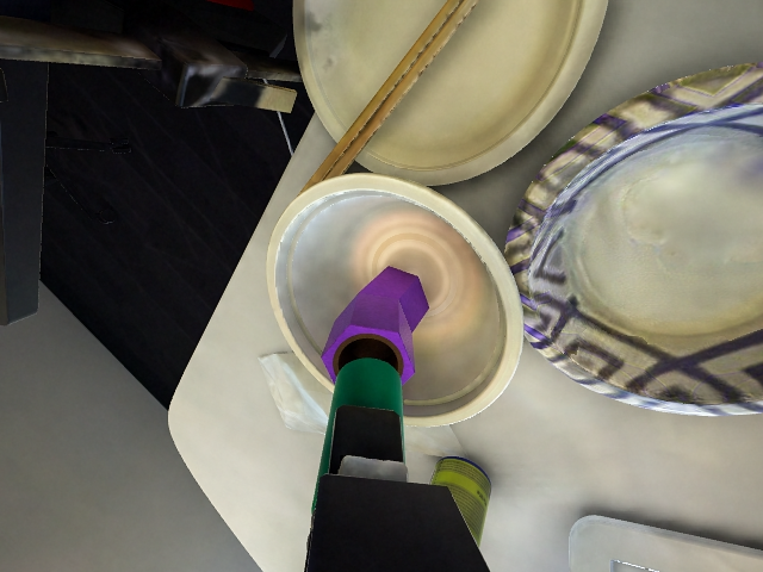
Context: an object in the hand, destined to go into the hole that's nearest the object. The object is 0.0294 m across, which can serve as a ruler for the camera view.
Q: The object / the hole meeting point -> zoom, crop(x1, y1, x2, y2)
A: crop(290, 290, 440, 440)
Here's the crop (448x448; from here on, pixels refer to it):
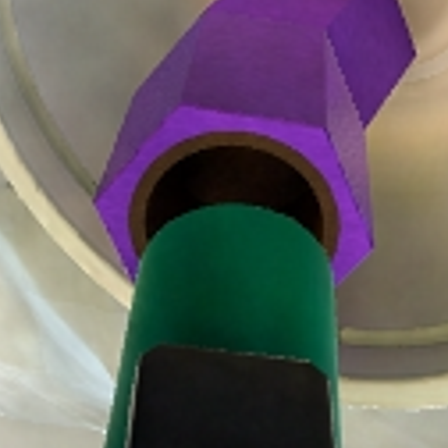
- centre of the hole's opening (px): (233, 226)
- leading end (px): (235, 282)
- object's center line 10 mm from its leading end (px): (232, 329)
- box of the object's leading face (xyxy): [137, 202, 333, 356]
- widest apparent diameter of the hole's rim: 180 px
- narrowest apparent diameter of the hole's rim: 156 px
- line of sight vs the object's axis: 41°
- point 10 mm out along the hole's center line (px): (229, 259)
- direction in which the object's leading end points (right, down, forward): [0.01, -0.43, 0.90]
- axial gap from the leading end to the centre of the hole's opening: 20 mm
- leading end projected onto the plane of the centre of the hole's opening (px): (244, 213)
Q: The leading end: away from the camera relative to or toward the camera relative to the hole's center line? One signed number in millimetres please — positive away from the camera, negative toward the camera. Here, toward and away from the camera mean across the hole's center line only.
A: -3
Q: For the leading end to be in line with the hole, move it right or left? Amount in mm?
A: left, 1 mm
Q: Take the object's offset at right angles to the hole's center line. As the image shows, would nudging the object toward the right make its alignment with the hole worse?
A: Yes
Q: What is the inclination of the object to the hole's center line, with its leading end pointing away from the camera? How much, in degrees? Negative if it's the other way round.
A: -6
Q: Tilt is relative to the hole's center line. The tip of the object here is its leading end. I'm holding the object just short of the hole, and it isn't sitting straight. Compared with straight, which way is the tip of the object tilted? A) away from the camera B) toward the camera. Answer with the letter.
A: B
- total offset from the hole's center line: 3 mm
